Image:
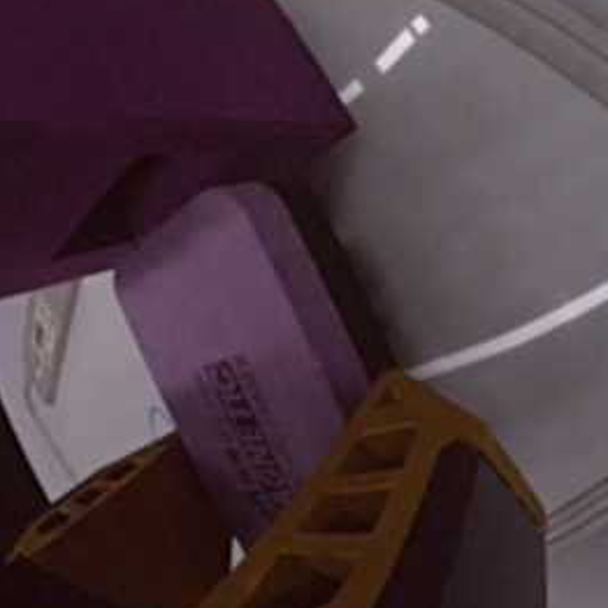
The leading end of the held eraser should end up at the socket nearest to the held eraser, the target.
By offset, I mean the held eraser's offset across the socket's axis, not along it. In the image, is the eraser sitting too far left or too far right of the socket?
Right
